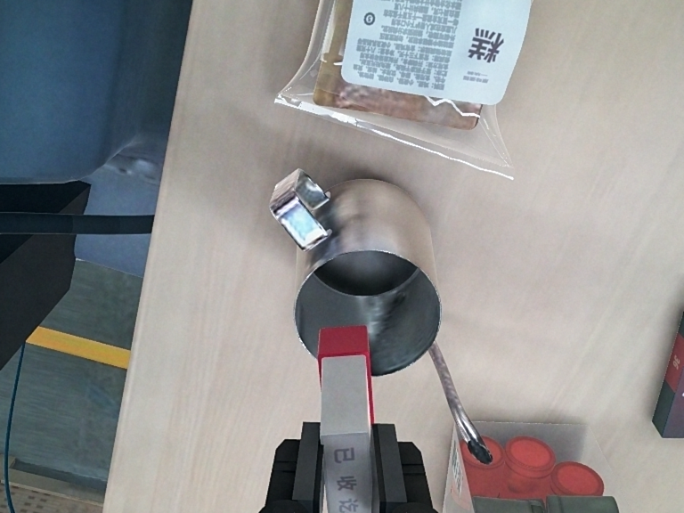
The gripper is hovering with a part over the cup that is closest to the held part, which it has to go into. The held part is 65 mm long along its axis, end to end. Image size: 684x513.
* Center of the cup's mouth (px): (367, 316)
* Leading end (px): (346, 372)
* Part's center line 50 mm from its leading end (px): (348, 451)
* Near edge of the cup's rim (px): (366, 250)
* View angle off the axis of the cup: 31°
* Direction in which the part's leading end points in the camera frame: [0.00, -0.31, 0.95]
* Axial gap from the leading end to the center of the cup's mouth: 34.7 mm
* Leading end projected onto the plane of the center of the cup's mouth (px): (347, 324)

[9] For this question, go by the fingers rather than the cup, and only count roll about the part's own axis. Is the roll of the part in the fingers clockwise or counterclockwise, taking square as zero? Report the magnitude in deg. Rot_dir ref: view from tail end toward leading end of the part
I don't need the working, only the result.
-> Counterclockwise, 6°

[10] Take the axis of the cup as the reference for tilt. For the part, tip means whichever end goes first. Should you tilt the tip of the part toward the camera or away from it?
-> toward

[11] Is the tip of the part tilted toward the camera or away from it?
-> away

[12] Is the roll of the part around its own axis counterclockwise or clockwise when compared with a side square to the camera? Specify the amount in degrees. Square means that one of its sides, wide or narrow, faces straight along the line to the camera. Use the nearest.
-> Counterclockwise, 3°

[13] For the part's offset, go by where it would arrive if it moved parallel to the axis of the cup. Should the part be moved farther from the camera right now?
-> No

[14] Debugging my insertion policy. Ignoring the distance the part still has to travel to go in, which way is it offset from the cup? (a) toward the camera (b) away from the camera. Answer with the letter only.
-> b

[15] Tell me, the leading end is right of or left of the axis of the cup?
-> Left

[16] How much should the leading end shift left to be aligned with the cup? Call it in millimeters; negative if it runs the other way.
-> -8.6
